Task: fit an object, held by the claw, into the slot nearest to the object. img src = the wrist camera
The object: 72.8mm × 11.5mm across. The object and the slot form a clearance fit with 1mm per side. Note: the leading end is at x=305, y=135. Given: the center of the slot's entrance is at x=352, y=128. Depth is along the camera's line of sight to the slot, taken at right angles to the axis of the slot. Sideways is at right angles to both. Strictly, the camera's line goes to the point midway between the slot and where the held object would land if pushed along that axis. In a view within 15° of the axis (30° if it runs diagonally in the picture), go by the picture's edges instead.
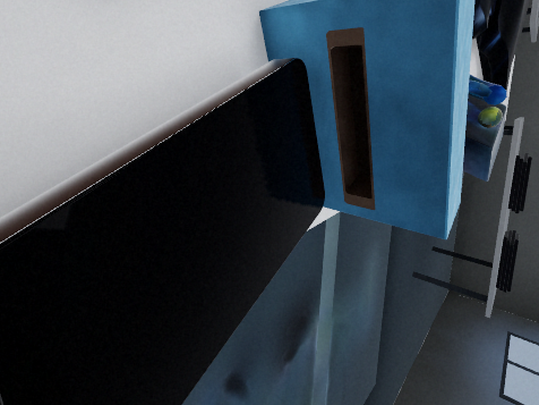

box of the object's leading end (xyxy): [281, 60, 326, 198]
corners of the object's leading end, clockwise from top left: x=281, y=62, x=306, y=60, x=326, y=198, x=304, y=193
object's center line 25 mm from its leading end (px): x=276, y=163
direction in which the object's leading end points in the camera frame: [0.59, -0.47, 0.65]
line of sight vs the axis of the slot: 35°
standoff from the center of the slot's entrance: 16.8 mm
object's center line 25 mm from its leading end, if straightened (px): x=273, y=162
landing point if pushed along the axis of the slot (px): x=323, y=119

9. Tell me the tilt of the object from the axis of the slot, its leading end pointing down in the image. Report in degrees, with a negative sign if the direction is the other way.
-2

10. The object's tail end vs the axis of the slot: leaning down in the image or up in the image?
down

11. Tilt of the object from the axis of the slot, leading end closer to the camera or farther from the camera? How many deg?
1° farther

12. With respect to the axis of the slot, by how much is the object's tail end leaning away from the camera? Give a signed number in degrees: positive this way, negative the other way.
-1

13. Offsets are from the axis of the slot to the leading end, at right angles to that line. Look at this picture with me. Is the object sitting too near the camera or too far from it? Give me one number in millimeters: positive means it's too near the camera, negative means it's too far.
-7.7 mm

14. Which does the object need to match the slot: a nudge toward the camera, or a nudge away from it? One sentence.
It needs a nudge toward the camera.
